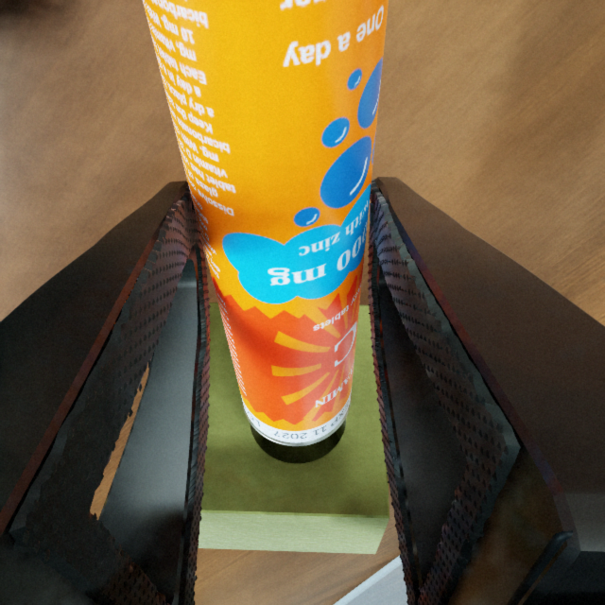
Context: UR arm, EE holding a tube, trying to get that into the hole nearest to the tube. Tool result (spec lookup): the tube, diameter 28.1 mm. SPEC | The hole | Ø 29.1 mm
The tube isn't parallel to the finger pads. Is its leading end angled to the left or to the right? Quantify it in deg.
0 degrees

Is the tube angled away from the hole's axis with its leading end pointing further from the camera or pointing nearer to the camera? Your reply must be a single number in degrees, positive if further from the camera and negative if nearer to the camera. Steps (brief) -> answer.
If it were straight, the tube would be seen about 25° from end-on
It's seen about 26° from end-on
Its tail end leans 26 - 25 = 1° further from the camera, so its leading end points nearer to the camera
Answer: -1

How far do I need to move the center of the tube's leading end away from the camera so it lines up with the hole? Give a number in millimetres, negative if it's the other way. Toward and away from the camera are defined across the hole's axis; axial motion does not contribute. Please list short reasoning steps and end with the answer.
Leading end at [296, 394], hole at [297, 416]
Gap along the axis ≈ 27.6 mm
Pushed straight in, it lands at [299, 433]
Its miss has a component of 17.8 px nearer to the camera
Scale that way ≈ 3.17 px/mm
Offset = 17.8 / 3.17 = 5.6 mm
Answer: 5.6

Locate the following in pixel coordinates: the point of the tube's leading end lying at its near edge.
[300, 446]

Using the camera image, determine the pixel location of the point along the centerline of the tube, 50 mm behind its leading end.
[287, 275]

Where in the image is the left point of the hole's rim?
[249, 420]

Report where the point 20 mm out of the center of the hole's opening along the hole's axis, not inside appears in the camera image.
[295, 387]

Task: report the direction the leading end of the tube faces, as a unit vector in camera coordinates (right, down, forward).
[0.03, 0.57, 0.82]

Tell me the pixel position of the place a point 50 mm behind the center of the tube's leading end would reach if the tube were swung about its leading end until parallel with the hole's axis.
[287, 280]
